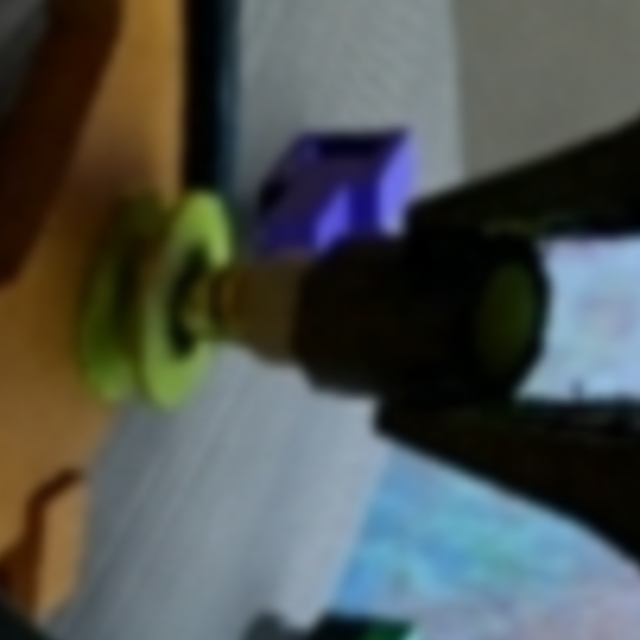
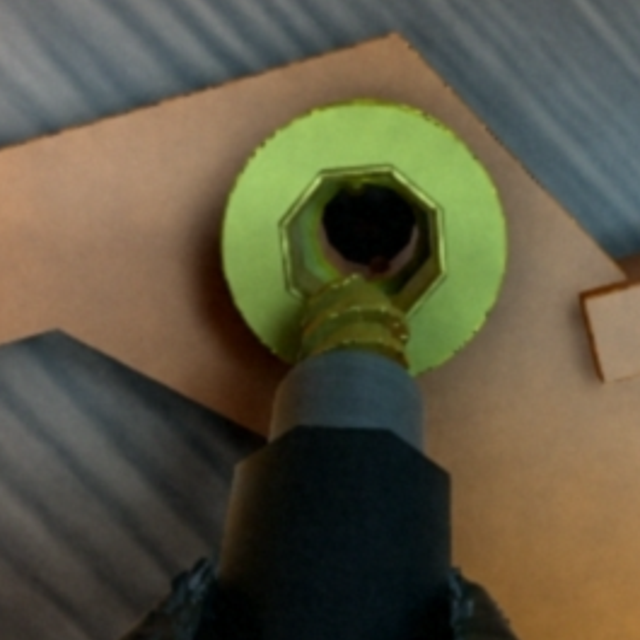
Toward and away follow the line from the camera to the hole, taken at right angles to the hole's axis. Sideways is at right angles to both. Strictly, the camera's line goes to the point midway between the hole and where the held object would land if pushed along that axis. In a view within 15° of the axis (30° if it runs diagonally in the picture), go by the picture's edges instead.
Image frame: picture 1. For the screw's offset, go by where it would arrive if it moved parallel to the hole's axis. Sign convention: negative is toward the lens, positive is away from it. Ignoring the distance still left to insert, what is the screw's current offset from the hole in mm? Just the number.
-6.2
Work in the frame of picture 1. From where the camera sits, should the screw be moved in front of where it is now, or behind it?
behind
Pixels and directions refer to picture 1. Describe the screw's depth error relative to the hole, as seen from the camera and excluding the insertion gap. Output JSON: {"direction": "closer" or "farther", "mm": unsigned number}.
{"direction": "closer", "mm": 6.2}
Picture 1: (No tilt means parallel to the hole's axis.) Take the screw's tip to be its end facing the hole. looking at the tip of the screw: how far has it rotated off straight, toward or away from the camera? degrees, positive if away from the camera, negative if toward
+29°
